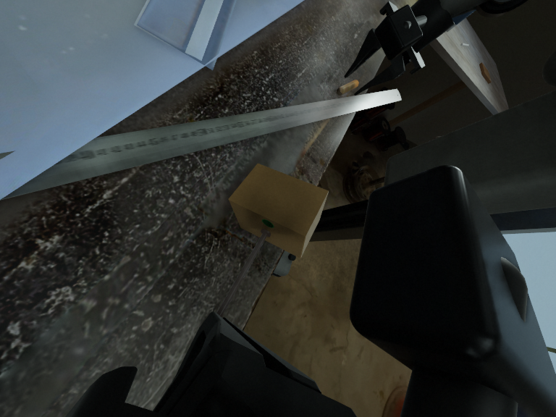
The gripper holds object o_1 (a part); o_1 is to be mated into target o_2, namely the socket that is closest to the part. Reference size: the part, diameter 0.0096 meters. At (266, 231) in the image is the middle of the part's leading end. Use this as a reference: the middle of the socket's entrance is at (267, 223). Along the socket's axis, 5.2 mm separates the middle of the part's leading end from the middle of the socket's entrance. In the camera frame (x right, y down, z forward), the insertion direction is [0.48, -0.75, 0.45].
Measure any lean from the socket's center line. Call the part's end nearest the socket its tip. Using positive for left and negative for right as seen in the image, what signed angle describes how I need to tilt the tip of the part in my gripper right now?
-2.5°
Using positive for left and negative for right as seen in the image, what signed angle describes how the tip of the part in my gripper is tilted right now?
2.5°
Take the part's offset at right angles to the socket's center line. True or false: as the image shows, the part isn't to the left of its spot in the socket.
True
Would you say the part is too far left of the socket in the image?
No
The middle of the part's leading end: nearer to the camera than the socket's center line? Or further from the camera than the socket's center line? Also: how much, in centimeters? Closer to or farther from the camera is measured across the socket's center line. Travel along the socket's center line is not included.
Hard to tell from this view: somewhere between 0.1 cm nearer and 1.0 cm further. A closer look or another angle would help.
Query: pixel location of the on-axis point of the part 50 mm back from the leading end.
(235, 286)
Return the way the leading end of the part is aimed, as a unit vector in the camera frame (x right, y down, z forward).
[0.43, -0.76, 0.49]
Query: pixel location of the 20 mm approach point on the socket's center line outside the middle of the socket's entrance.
(255, 242)
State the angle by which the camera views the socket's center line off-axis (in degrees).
68.5 deg
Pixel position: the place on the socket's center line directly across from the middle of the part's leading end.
(264, 228)
